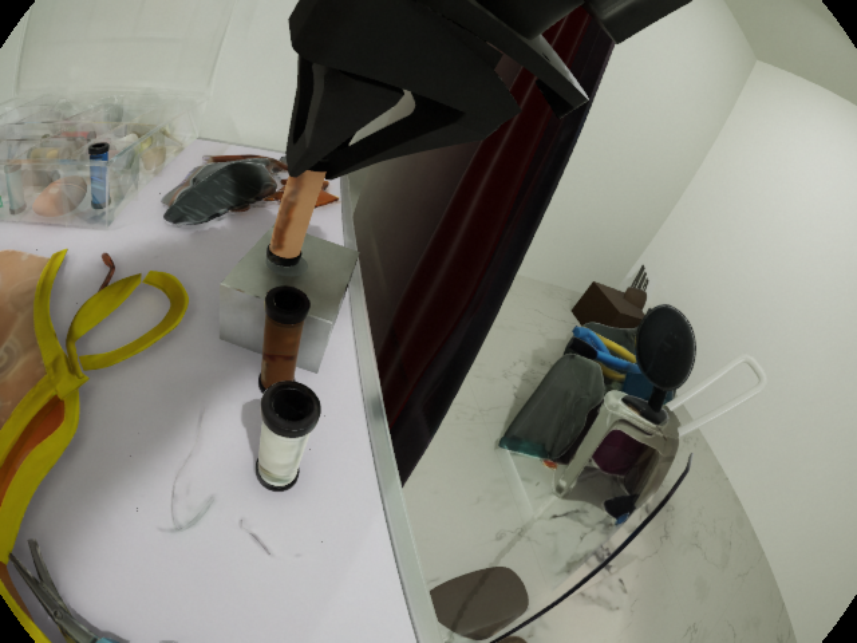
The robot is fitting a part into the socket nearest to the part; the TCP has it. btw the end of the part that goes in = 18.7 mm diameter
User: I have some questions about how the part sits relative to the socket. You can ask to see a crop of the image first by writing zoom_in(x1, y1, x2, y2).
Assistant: zoom_in(190, 130, 370, 310)
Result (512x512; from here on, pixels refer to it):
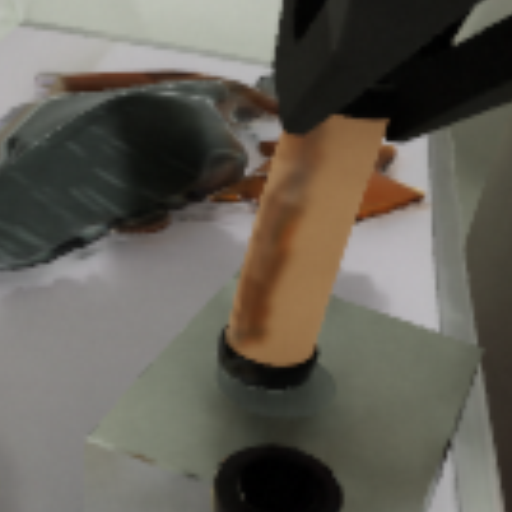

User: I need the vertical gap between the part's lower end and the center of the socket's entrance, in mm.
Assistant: 4.7

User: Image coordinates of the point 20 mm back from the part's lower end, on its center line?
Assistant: (287, 265)

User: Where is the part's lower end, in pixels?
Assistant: (264, 363)

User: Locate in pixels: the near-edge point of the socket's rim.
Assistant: (269, 416)

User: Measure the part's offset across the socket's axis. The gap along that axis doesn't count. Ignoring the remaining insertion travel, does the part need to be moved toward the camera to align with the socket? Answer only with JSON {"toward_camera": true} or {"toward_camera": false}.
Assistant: {"toward_camera": false}

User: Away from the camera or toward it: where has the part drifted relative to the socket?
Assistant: Toward it

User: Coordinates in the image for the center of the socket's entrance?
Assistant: (276, 380)

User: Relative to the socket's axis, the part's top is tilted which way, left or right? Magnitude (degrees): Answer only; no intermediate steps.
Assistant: 1° right

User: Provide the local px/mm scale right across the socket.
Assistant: 5.3

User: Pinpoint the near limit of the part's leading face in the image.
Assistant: (259, 391)

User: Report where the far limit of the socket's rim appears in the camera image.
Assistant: (282, 347)

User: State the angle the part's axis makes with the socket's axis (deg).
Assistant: 2
